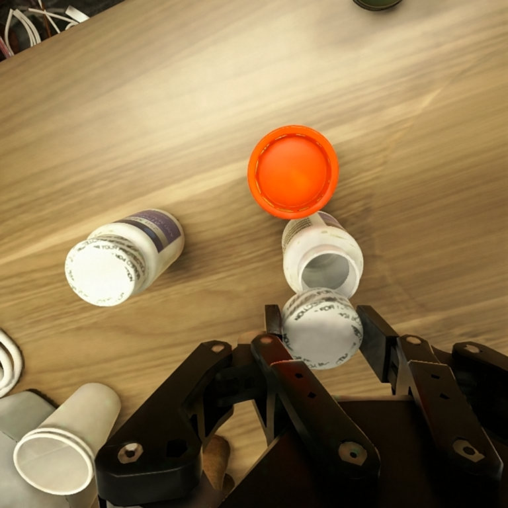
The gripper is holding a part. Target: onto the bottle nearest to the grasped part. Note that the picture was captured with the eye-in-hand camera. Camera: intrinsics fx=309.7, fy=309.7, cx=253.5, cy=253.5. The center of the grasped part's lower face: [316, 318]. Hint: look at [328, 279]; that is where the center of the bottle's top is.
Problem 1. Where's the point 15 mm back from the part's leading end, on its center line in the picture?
[322, 335]

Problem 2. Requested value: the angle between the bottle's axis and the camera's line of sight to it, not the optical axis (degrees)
24°

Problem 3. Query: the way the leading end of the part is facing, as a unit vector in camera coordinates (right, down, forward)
[0.00, -0.35, 0.94]

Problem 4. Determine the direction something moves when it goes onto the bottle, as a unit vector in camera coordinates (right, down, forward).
[0.07, -0.29, 0.95]

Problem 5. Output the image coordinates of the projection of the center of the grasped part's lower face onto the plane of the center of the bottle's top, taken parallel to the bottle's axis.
[315, 316]

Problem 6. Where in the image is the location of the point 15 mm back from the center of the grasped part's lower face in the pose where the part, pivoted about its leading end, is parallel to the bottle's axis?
[320, 334]

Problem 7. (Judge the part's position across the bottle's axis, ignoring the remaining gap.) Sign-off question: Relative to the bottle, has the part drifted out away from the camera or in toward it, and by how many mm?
Out away from the camera, 18 mm

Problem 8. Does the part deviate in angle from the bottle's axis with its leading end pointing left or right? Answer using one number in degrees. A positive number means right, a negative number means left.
-3

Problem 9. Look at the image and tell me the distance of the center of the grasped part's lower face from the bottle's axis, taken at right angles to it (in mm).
22 mm
